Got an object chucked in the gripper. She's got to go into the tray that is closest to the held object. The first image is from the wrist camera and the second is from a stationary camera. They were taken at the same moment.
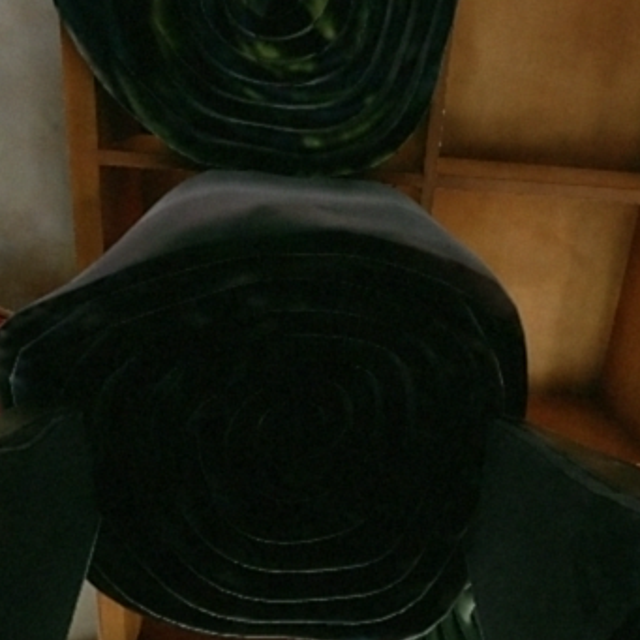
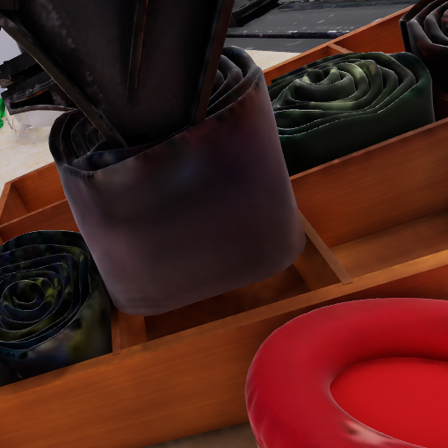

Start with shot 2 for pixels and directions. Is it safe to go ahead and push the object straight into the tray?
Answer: Not yet. Shift the object 1.2 mm right and 8.0 mm toward the camera. Then guide it straight in.
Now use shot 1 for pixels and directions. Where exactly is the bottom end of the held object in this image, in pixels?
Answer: x=290, y=325
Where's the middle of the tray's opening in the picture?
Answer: x=261, y=325
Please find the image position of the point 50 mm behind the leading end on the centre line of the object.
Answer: x=288, y=410
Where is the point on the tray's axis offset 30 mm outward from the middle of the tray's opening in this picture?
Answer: x=253, y=371
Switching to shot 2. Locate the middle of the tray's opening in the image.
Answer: x=203, y=260
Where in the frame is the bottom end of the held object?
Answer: x=196, y=248
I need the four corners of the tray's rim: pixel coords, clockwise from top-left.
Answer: x=112, y=246, x=272, y=187, x=341, y=282, x=120, y=350
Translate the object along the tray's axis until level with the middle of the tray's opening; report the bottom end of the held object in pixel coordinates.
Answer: x=197, y=252
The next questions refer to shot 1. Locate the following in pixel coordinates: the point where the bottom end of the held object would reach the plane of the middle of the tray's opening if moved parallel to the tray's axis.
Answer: x=290, y=322
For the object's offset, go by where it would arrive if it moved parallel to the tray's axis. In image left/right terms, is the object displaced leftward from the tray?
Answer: No
